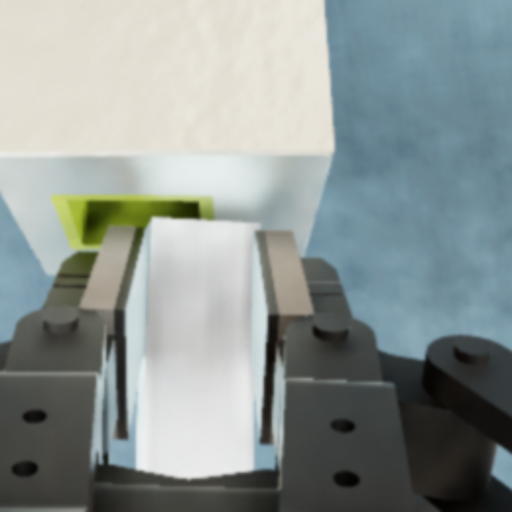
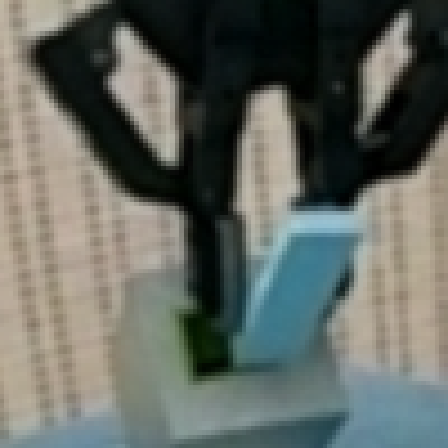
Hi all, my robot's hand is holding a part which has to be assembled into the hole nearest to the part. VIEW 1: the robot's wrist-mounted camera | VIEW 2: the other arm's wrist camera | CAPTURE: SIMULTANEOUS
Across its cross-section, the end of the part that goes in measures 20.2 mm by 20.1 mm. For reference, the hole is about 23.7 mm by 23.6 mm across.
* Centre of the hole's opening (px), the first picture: (137, 224)
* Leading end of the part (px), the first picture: (198, 231)
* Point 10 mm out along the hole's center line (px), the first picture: (135, 275)
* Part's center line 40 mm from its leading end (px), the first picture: (198, 445)
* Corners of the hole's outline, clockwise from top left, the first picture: (64, 200), (199, 199), (201, 245), (82, 245)
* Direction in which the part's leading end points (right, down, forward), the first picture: [0.00, -0.94, 0.35]
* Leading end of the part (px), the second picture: (263, 339)
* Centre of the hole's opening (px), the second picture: (225, 340)
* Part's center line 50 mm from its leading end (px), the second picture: (304, 258)
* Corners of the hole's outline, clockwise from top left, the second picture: (178, 314), (254, 302), (271, 366), (195, 378)
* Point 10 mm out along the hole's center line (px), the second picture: (231, 325)
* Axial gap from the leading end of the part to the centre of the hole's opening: 0.7 mm
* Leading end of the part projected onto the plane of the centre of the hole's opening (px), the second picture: (263, 340)
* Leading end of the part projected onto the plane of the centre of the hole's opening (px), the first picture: (198, 228)
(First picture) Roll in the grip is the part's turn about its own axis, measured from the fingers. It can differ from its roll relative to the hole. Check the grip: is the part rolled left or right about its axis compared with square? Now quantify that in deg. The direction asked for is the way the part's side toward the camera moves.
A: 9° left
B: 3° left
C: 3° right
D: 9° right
D
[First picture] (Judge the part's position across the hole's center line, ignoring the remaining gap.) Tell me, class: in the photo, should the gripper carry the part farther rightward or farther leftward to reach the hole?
It should carry it farther leftward.
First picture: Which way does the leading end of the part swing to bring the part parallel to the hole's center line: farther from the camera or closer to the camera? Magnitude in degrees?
Closer, 1°
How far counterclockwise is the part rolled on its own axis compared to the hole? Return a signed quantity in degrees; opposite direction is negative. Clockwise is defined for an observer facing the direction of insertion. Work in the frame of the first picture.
-9
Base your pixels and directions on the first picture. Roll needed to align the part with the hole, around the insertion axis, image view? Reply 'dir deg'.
ccw 9
